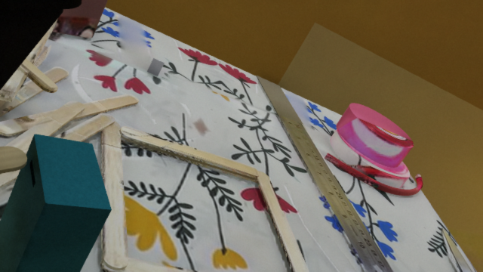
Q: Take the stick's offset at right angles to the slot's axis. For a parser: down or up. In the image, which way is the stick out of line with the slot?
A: up
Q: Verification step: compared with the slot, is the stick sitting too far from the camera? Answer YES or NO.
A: YES
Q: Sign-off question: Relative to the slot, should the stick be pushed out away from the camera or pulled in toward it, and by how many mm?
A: In toward the camera, 5.5 mm
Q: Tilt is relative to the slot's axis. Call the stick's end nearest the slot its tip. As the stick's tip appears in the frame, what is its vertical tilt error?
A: Tip tilted up
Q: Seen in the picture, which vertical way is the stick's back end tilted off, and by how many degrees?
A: Down, 18.0°
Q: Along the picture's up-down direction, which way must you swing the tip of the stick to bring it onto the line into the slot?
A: Downward
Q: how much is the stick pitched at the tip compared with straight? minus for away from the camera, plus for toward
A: -8.9°
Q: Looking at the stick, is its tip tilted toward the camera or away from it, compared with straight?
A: away
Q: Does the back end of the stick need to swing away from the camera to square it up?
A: Yes
